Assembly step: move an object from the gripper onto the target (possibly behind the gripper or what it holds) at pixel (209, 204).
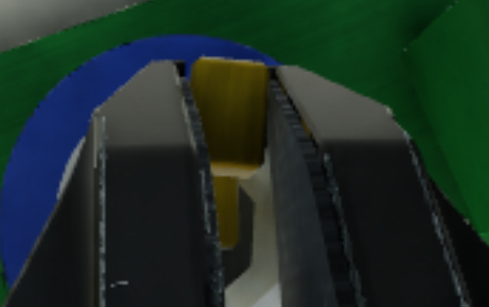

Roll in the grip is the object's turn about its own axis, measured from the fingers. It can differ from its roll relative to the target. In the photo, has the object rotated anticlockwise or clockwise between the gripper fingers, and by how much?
It has rotated 7° clockwise between the fingers.

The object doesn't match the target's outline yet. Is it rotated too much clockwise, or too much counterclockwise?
It's rotated too much clockwise.

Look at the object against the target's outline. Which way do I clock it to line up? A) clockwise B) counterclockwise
B

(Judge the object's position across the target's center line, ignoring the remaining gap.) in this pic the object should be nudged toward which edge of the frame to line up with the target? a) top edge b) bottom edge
b

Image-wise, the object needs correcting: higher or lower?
Lower

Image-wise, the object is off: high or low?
High
